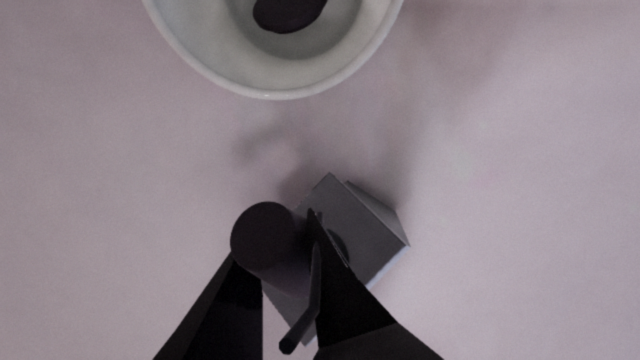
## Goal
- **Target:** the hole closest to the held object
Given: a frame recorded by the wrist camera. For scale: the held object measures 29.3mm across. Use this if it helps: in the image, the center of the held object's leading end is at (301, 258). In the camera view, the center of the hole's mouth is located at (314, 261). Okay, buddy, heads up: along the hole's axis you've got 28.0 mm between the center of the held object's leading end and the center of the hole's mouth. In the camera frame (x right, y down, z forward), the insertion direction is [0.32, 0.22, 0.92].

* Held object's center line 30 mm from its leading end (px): (267, 238)
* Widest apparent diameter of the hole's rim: 73 px
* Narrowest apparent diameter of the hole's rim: 67 px
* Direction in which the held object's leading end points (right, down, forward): [0.29, 0.42, 0.86]
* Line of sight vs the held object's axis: 24°
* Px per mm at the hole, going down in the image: 2.2
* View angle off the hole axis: 19°
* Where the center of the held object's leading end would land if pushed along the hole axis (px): (323, 257)
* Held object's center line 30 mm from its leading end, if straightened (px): (264, 259)
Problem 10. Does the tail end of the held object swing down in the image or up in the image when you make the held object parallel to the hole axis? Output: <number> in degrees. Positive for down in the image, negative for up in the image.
12
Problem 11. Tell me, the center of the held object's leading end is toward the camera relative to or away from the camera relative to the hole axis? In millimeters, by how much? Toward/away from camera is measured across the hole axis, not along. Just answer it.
Toward, 4.2 mm
